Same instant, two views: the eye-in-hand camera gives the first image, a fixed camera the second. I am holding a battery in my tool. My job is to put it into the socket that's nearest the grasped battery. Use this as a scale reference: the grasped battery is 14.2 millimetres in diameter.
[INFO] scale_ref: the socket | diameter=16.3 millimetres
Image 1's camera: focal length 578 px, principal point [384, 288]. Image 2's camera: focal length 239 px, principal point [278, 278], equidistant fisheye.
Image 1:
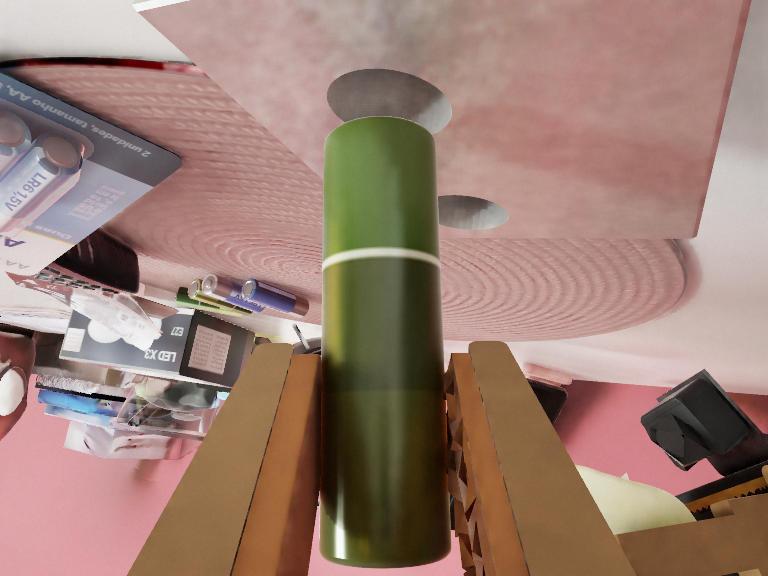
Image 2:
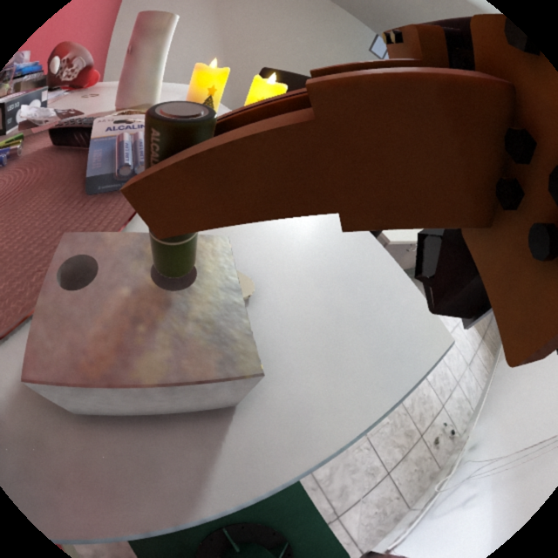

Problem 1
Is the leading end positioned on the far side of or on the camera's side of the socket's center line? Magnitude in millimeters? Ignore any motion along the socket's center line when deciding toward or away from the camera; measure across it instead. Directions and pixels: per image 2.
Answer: 0.6 mm to the far side
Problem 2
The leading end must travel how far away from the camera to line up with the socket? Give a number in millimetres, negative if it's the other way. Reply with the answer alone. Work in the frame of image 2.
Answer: -0.6
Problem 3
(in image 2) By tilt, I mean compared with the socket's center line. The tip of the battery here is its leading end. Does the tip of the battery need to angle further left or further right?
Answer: Further left
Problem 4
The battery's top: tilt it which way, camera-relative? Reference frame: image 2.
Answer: Away from the camera.
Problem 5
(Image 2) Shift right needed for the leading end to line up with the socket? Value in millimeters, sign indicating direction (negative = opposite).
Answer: -0.2
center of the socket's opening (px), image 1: [389, 107]
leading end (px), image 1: [379, 132]
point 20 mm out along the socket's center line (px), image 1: [364, 254]
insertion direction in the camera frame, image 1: [0.15, -0.96, 0.23]
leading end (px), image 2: [174, 263]
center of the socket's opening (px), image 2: [173, 271]
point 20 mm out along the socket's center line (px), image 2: [176, 224]
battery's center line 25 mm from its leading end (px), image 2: [174, 205]
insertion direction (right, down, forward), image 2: [-0.34, 0.65, 0.68]
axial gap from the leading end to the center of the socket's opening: 3.7 mm
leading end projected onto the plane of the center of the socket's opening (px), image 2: [174, 270]
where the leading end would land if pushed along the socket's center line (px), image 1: [384, 107]
